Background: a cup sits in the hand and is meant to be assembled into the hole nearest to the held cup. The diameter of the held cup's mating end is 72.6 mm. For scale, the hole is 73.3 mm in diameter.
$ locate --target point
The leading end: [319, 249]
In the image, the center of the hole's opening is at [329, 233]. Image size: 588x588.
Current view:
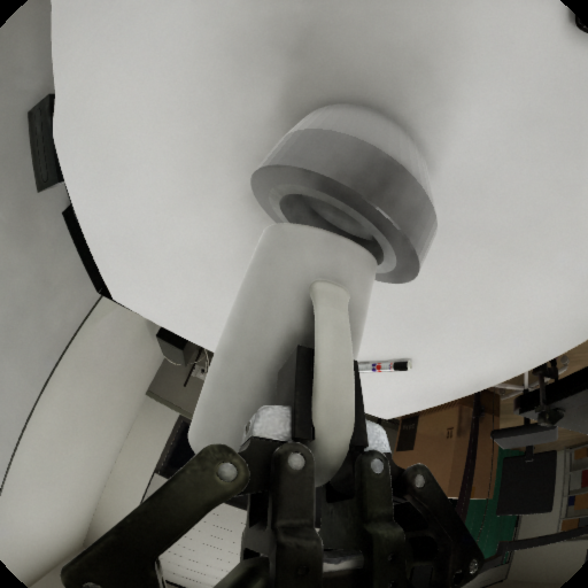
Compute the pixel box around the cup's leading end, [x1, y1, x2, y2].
[263, 222, 377, 270]
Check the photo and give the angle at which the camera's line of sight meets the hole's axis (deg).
70 degrees
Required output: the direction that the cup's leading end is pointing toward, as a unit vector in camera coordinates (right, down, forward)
[0.30, -0.95, 0.10]
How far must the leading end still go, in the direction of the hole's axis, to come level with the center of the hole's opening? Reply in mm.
13 mm
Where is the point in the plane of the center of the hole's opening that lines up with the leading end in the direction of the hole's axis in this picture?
[330, 231]
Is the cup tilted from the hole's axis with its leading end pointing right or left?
left
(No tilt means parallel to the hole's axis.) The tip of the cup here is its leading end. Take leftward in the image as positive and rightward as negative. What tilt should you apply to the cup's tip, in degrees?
-14°
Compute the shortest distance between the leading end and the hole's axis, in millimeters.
3 mm
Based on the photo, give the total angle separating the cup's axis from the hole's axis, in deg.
14 degrees
